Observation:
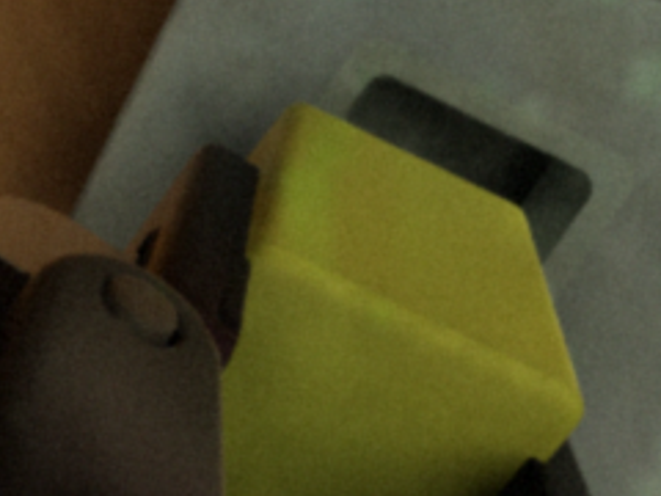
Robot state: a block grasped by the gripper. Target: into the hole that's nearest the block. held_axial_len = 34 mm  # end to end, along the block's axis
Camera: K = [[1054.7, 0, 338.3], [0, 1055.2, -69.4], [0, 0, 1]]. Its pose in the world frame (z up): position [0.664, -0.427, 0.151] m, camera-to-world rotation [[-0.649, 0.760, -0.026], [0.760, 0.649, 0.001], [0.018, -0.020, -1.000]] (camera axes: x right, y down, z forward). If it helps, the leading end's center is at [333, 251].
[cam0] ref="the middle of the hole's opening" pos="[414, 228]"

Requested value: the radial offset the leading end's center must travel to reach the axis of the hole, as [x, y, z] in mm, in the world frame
[-6.2, 7.3, 0.0]
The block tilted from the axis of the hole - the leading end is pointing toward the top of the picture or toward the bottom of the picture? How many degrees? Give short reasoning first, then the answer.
Leading end at [333, 251]
30 mm back along its center line: [318, 424]
If it were straight, that would be at [338, 357]
The difference has a component of 69.8 px toward the bottom of the picture
At about 12.6 px/mm, that's 69.8 / 12.6 = 5.5 mm
Its tail end leans asin(5.5 / 30) = 11° that way, so its leading end points toward the top of the picture
=> up, 11 degrees
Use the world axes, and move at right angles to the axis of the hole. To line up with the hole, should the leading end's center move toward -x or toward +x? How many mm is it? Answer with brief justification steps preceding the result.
Move to the right ≈ 9.5 mm, along [-0.65, 0.76, 0.00]
Move toward the bottom of the picture ≈ 0.0 mm, along [0.76, 0.65, 0.00]
x: 9.5 × -0.65 + 0.0 × 0.76 = -6.2 mm
=> -x, 6.2 mm
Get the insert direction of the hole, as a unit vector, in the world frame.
[0.00, 0.00, -1.00]
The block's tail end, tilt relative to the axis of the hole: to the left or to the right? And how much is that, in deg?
left, 3 degrees
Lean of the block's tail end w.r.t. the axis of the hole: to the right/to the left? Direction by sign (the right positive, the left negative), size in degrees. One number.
-3
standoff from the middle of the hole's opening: 9.4 mm
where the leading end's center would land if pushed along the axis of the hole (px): [332, 228]
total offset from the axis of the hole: 9.5 mm
